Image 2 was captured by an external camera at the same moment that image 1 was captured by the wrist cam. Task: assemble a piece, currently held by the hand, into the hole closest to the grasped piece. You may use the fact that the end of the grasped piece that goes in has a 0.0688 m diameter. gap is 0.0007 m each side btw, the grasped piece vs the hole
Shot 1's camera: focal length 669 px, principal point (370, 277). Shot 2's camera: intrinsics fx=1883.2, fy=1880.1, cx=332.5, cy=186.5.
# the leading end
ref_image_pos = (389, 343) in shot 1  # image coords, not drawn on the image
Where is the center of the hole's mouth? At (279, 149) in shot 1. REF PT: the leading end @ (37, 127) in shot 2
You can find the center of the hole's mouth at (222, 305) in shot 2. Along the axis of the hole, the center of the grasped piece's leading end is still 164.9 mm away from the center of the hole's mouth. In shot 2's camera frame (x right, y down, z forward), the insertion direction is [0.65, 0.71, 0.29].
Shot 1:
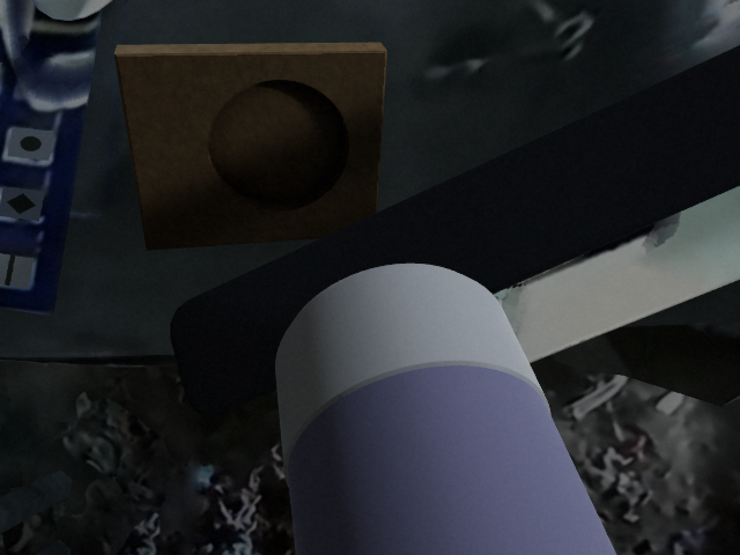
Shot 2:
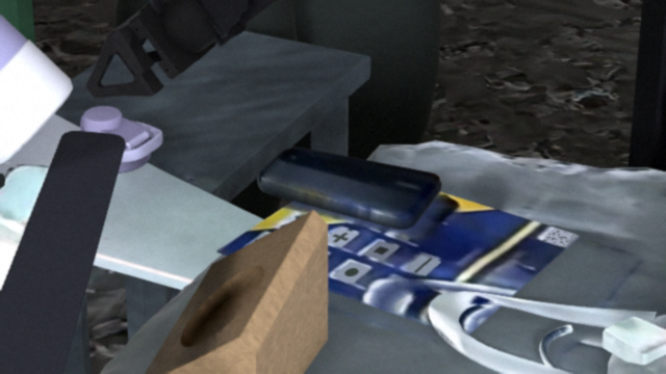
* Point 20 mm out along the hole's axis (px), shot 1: (284, 166)
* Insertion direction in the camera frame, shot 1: [-0.21, -0.56, 0.80]
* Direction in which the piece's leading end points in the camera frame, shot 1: [-0.18, -0.65, 0.74]
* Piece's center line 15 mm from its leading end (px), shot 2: (18, 109)
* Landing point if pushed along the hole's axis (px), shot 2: (222, 317)
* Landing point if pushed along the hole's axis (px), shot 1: (311, 129)
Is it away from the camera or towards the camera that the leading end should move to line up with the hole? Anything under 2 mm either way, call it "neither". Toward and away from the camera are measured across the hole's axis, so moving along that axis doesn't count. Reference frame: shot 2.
Away
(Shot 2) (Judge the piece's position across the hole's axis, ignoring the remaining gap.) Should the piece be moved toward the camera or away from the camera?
away from the camera
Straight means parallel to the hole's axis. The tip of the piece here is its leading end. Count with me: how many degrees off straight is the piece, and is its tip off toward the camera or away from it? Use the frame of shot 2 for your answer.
5 degrees, toward the camera.
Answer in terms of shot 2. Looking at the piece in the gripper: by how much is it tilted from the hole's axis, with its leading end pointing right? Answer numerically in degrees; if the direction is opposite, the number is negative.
3
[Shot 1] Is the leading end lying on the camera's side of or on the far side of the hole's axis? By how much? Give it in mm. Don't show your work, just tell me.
5.2 mm to the camera's side
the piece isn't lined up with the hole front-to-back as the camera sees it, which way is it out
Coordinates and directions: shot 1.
forward, toward the camera
